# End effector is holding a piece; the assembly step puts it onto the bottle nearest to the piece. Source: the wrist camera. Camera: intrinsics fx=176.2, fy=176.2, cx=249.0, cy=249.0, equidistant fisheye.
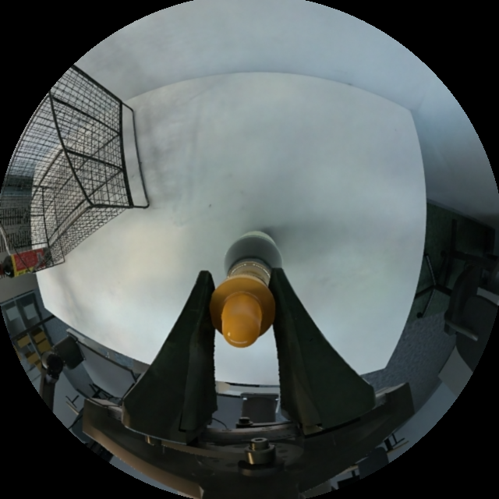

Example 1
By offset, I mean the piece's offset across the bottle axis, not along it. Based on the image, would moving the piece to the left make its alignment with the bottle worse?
Yes

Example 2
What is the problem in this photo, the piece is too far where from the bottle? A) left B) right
A

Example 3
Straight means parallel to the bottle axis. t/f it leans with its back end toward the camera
true

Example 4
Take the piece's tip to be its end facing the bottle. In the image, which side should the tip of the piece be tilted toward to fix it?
Right

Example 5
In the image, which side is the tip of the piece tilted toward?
Left

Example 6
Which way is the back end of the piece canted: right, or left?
It's canted right.

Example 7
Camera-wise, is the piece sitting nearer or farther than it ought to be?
farther

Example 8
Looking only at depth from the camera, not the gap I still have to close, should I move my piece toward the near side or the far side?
Toward the near side.
